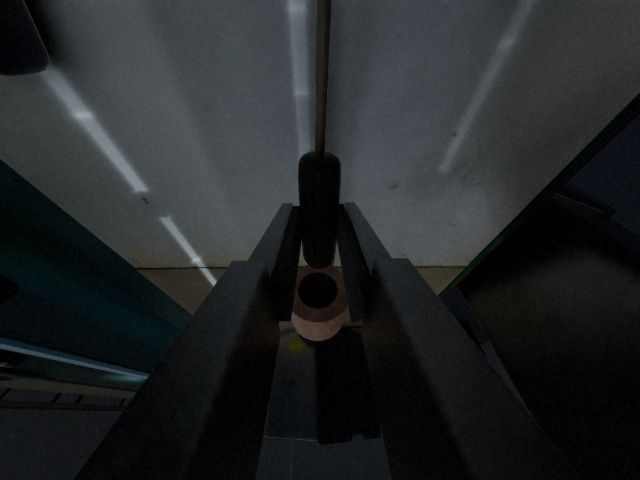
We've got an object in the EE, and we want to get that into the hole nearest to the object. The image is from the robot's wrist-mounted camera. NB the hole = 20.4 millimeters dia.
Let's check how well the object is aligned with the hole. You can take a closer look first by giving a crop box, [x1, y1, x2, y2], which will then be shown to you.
[190, 170, 410, 390]
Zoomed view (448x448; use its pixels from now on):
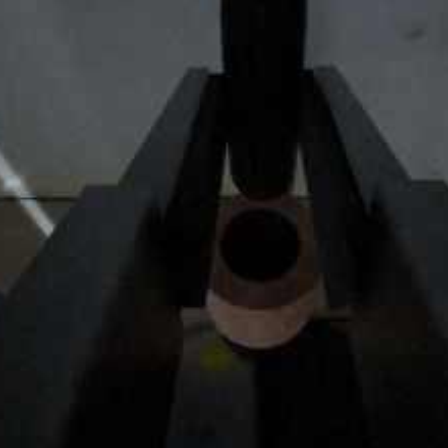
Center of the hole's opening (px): (260, 242)
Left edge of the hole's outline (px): (222, 242)
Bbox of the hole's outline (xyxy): [222, 210, 298, 279]
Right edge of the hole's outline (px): (298, 243)
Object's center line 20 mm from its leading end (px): (262, 128)
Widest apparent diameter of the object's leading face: 53 px
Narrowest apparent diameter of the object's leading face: 43 px
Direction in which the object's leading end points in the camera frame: [-0.01, 0.66, 0.75]
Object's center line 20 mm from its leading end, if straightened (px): (262, 126)
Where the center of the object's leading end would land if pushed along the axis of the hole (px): (261, 221)

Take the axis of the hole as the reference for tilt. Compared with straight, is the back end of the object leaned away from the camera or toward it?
Toward the camera

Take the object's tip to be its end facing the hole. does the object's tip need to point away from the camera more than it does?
no

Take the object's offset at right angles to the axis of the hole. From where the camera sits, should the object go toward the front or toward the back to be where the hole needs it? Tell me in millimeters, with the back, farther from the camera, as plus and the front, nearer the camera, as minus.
-7 mm

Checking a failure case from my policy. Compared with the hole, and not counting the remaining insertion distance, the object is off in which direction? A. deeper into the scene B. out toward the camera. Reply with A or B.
A
